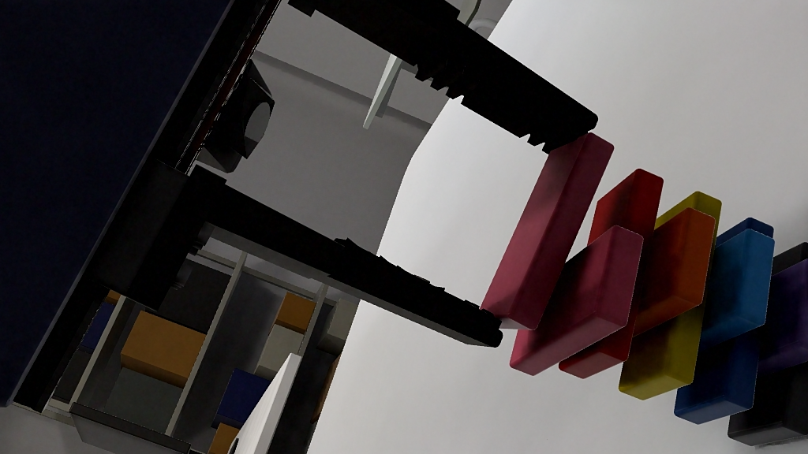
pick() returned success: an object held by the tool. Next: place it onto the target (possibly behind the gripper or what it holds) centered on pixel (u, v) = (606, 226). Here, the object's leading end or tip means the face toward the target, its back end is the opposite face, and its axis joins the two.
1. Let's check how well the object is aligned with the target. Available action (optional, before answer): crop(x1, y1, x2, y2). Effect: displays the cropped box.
crop(450, 40, 790, 380)
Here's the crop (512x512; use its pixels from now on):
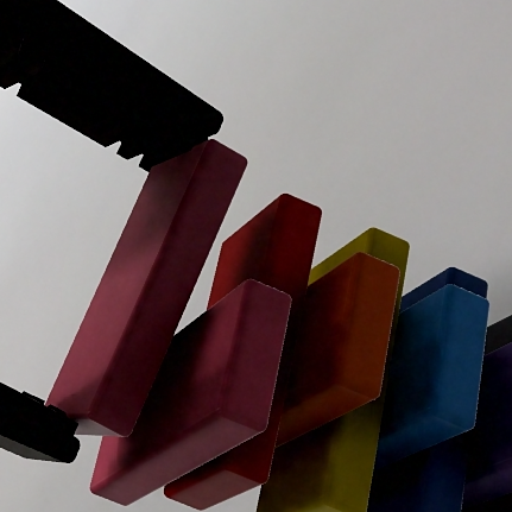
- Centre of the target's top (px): (235, 281)
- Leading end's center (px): (162, 301)
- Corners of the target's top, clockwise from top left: (220, 239), (284, 186), (253, 328), (189, 371)
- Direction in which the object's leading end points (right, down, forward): [0.87, 0.46, 0.19]
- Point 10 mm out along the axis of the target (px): (174, 255)
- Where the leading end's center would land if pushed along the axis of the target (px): (223, 326)
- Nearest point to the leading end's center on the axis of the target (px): (175, 256)

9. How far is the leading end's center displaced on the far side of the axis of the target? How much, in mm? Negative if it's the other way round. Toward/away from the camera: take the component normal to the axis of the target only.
-3

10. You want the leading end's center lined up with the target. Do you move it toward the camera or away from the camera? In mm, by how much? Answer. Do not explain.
Away, 3 mm

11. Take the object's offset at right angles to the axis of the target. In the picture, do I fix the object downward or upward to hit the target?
Fix it upward in the picture.

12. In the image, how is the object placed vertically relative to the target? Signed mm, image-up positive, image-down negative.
-7 mm

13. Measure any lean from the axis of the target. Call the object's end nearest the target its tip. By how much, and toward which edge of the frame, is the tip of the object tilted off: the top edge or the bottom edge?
6° toward the bottom edge

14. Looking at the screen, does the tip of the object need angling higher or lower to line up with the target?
Higher

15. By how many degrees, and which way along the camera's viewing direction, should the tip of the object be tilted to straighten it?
4° toward the camera

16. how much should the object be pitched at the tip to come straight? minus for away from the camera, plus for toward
+4°

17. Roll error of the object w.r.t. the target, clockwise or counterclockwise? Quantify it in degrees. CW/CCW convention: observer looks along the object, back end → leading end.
Clockwise, 14°

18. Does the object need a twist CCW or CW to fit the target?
It needs a 14° twist CCW.
